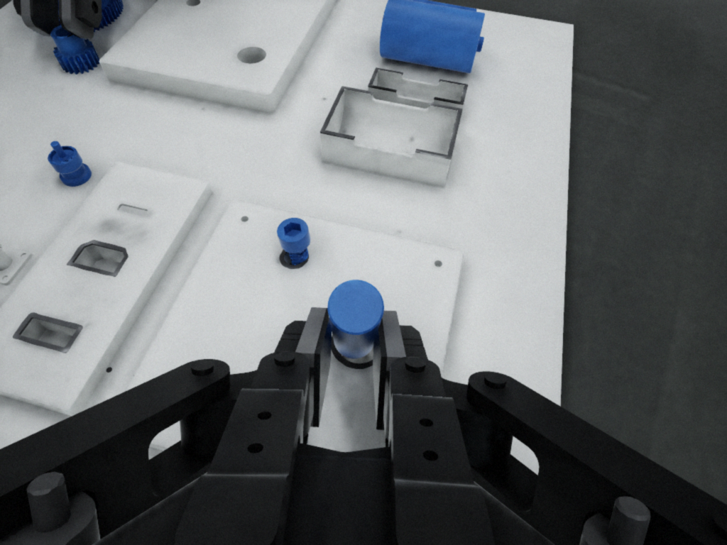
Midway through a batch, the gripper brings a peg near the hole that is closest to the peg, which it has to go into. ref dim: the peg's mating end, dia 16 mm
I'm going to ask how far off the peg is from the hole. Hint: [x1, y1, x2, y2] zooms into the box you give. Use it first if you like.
[290, 220, 460, 390]
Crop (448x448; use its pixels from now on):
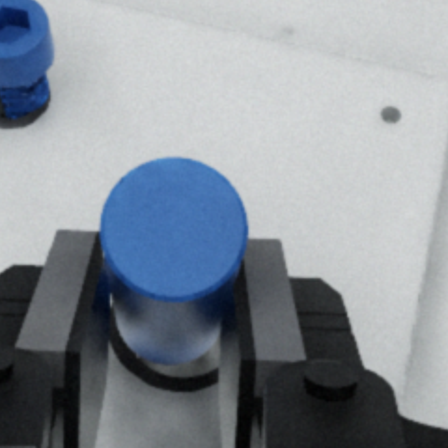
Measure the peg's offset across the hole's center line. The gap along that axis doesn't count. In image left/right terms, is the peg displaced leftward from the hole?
Yes
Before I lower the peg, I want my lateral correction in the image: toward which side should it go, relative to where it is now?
The right.
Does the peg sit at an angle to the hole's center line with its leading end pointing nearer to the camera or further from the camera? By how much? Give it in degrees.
15° further
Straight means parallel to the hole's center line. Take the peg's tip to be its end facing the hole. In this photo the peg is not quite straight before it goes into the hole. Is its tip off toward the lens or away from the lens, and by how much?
Away from the lens, 15°
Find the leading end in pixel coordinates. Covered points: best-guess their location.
(170, 310)
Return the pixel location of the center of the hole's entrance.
(183, 321)
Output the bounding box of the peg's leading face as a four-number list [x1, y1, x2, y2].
[115, 257, 224, 365]
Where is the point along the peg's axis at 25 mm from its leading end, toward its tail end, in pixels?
(170, 275)
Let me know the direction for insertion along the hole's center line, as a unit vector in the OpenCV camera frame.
[-0.03, 0.54, 0.84]
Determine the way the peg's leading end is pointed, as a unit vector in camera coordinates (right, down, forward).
[-0.02, 0.31, 0.95]
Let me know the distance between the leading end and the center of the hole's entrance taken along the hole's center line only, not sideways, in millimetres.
3.2
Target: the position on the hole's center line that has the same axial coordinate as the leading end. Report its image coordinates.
(183, 312)
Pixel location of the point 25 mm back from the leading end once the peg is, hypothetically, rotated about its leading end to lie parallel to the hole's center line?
(172, 228)
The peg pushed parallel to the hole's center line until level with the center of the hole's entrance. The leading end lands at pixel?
(169, 320)
